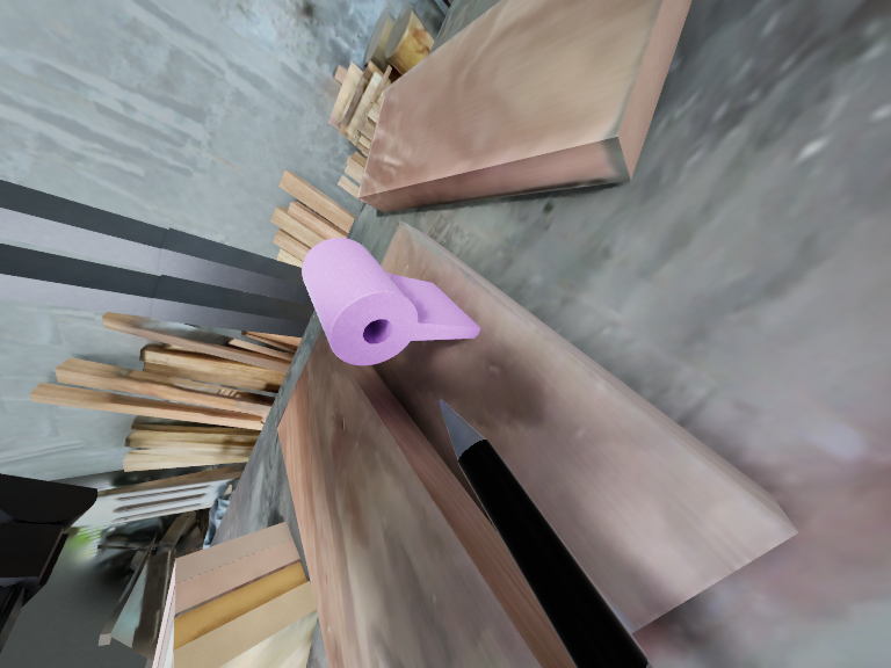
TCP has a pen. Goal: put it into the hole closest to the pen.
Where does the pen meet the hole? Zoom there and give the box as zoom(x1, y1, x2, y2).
zoom(300, 260, 600, 560)
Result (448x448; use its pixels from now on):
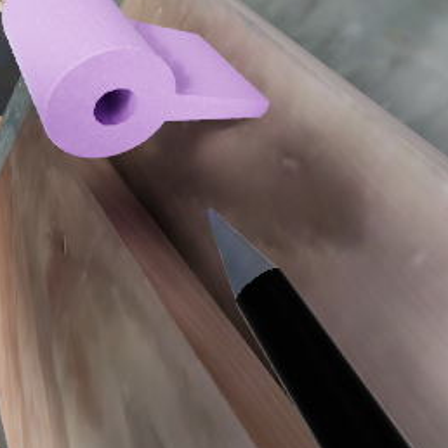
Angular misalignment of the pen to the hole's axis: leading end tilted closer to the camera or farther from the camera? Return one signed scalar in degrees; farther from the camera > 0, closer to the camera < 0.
4
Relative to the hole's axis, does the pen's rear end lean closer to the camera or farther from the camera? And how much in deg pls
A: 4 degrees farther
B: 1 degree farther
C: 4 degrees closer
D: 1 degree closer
C
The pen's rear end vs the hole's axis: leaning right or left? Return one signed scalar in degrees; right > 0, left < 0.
-1
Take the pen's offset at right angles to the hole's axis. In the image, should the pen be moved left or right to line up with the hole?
Left
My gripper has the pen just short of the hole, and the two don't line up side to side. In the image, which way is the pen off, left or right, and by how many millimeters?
Right, 3.5 mm
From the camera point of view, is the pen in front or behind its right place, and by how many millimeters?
Behind, 2.1 mm
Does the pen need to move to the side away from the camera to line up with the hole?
No
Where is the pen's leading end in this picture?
(208, 210)
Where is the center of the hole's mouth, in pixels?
(116, 107)
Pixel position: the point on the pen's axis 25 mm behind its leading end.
(314, 371)
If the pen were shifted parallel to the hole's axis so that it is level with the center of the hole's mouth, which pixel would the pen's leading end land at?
(135, 104)
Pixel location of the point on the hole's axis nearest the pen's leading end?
(186, 218)
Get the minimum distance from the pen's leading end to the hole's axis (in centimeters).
0.41 cm
